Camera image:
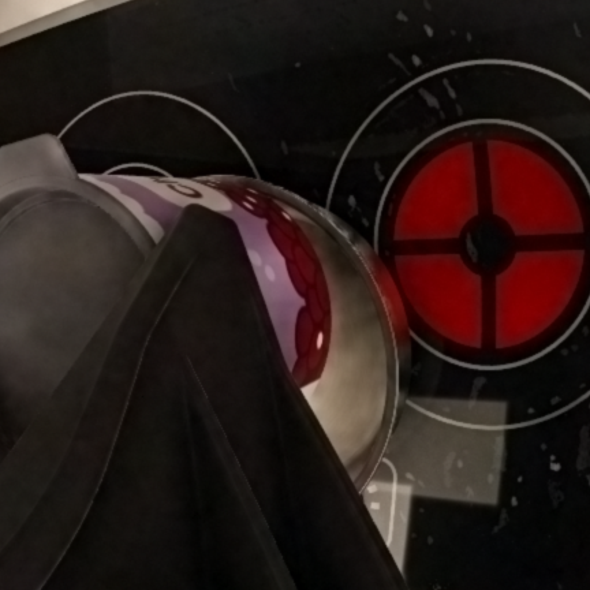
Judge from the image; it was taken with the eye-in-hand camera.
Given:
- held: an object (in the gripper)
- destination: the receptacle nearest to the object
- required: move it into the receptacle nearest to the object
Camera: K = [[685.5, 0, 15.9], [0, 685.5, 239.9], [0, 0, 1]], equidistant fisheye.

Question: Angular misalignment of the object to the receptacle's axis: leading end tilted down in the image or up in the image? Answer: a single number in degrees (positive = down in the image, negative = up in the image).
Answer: 0

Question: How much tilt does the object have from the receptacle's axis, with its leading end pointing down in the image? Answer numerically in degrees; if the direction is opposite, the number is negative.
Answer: 0

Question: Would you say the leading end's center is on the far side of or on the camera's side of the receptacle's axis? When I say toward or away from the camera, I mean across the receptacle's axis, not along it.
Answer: camera's side
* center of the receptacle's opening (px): [214, 369]
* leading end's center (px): [209, 314]
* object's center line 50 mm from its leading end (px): [59, 347]
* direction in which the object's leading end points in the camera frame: [0.75, -0.04, 0.66]
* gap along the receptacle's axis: 9.9 mm
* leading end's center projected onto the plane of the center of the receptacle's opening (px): [230, 310]
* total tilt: 1 degree
